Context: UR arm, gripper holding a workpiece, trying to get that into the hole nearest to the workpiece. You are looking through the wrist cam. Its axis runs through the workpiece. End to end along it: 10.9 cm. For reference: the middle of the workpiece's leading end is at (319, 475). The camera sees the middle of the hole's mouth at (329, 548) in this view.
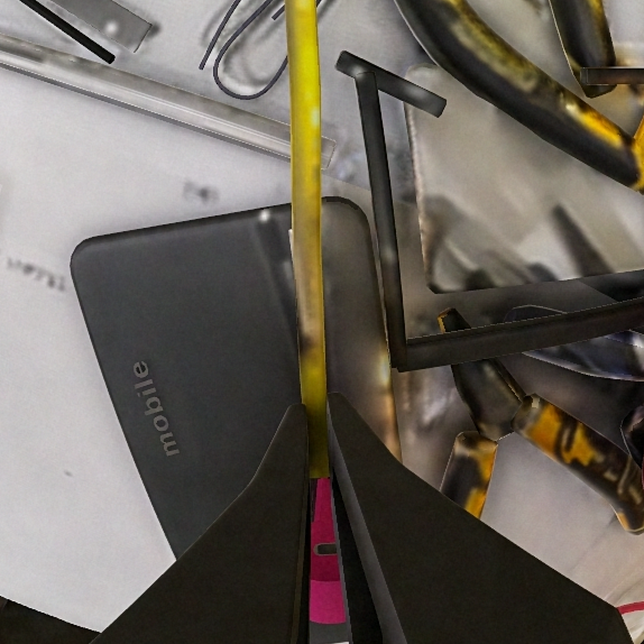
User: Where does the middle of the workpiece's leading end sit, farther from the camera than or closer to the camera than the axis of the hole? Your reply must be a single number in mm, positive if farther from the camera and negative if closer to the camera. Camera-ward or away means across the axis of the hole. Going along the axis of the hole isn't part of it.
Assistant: 0.5
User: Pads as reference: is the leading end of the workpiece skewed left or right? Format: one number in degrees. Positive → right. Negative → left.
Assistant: 0.3
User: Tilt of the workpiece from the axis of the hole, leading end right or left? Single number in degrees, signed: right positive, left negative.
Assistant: -1.1
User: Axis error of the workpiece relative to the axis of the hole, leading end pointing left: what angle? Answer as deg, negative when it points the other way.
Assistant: 1.1
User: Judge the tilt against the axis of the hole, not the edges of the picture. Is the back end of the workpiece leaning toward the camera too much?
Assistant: Yes
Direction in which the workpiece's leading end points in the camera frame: [0.05, 0.96, 0.27]
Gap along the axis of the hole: 23.8 mm
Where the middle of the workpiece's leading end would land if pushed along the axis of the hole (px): (323, 547)
